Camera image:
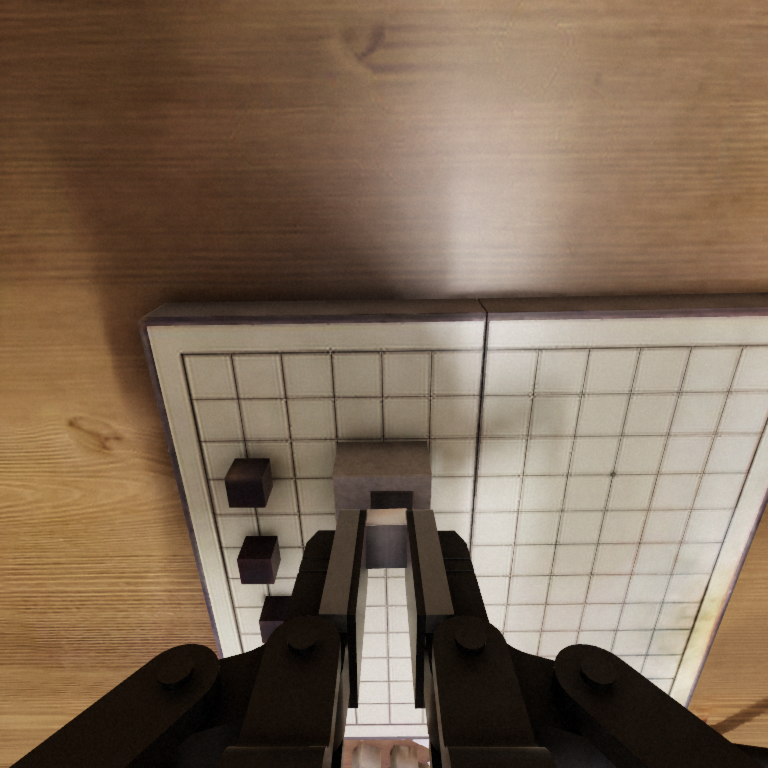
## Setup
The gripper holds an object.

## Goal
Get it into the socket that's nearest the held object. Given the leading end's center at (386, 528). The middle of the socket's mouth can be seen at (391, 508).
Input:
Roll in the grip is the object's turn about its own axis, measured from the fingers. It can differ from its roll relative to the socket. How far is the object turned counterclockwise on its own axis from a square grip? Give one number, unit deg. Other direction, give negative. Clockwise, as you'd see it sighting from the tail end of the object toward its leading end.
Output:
+2
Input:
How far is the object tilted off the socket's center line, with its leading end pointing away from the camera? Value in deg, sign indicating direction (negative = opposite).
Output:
+18
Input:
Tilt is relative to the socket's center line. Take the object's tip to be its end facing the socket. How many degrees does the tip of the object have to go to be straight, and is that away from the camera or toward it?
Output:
18°, toward the camera
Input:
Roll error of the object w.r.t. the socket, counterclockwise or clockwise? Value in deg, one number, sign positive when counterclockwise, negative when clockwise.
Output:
+1
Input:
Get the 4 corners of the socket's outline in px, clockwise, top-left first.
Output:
(369, 491), (414, 490), (413, 525), (370, 526)
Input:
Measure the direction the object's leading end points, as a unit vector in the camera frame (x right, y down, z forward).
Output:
[0.01, -0.11, 0.99]
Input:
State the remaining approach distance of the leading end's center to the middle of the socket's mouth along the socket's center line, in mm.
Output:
7.7 mm
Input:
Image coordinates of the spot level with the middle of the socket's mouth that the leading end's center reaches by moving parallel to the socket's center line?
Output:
(386, 509)
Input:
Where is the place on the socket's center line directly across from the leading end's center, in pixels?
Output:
(392, 527)
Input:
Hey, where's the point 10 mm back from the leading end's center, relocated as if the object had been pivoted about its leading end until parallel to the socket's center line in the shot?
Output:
(386, 557)
